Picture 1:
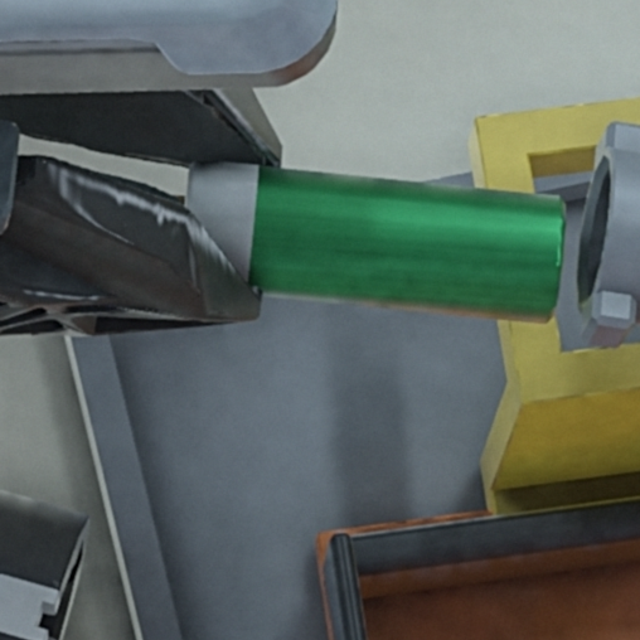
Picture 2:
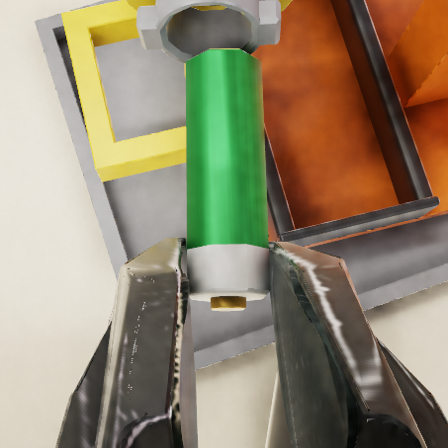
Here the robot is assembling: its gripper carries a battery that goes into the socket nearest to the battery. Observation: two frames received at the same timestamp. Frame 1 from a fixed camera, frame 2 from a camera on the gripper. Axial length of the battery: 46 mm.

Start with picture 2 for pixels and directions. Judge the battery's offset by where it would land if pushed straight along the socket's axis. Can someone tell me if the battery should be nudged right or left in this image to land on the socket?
It should be nudged left.

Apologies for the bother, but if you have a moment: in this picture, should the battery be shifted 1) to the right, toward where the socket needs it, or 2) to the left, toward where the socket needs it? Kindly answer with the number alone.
2

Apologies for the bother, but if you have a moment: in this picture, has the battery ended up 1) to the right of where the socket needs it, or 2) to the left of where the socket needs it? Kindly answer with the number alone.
1

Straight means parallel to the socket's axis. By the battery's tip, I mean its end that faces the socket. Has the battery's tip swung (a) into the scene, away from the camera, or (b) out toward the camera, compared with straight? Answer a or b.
b

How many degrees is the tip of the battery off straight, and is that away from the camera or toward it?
5°, toward the camera

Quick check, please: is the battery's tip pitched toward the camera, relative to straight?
Yes

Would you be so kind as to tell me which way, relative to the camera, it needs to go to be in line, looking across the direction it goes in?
Toward the camera

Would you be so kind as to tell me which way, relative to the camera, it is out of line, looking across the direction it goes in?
Away from the camera

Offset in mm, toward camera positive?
-5 mm
